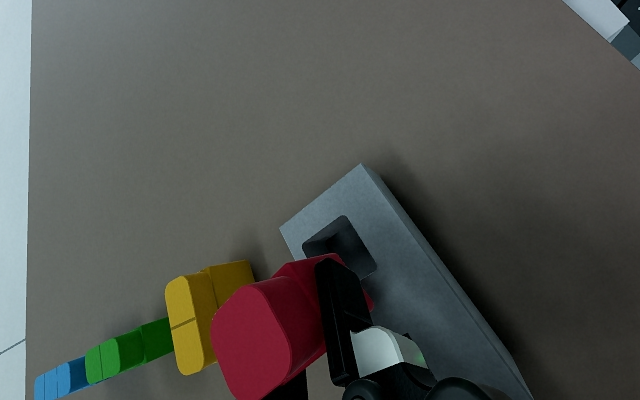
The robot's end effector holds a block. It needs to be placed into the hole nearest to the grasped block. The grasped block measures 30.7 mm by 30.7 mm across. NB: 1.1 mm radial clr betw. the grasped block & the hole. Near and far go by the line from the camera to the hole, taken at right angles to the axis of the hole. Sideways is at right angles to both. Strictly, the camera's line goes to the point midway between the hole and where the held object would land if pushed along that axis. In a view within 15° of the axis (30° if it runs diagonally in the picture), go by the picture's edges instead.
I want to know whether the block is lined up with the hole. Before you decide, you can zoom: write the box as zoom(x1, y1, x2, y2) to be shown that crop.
zoom(200, 160, 440, 400)
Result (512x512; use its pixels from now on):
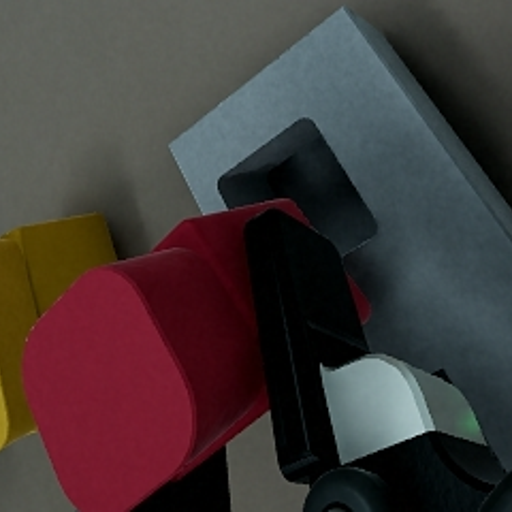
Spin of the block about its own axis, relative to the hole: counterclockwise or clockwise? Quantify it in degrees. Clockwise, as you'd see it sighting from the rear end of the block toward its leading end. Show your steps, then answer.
Across its leading end, its midline runs from (243, 233) to (324, 353)
Matched to the hole, that would run from (249, 228) to (317, 358)
So it's rolled about 8° counterclockwise
Final answer: 8° counterclockwise
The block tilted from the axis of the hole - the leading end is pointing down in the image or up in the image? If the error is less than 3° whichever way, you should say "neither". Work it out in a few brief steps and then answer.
Leading end at (281, 290)
50 mm back along its center line: (126, 376)
If it were straight, that would be at (129, 384)
The difference has a component of 8.5 px up in the image
At about 7.93 px/mm, that's 8.5 / 7.93 = 1.1 mm
Its rear end leans asin(1.1 / 50) = 1° that way, so its leading end points down in the image
Final answer: neither
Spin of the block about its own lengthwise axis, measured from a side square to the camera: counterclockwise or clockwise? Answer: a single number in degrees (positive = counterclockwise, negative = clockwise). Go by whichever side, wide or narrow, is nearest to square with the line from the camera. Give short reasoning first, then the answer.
Across its leading end, its midline runs from (243, 233) to (324, 353)
Square to the camera, that would run from (251, 227) to (315, 359)
So it's rolled about 10° counterclockwise
Final answer: 10
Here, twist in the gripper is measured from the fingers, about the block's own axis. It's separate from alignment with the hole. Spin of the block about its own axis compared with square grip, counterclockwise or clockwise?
counterclockwise
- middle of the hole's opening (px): (290, 204)
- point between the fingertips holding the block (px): (227, 271)
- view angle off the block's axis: 29°
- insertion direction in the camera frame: [0.46, 0.10, 0.88]
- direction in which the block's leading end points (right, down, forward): [0.47, 0.12, 0.87]
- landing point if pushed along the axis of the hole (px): (300, 279)
